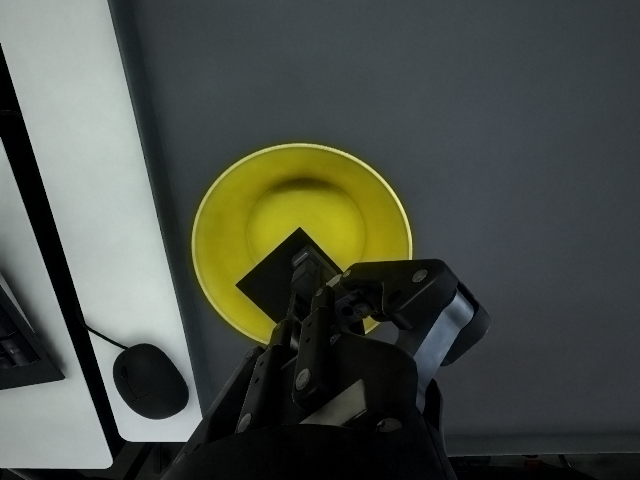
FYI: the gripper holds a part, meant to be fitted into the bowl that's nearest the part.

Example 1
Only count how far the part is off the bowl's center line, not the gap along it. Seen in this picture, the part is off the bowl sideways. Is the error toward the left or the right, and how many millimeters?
Toward the left, 1.7 mm
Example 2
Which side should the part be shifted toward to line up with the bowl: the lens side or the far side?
the lens side
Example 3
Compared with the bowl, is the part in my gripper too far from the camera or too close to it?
It's too far from the camera.
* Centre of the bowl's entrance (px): (301, 259)
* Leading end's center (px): (293, 283)
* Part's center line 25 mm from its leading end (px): (290, 298)
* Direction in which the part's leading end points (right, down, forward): [0.02, -0.28, 0.96]
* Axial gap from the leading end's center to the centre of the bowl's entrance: 9.1 mm
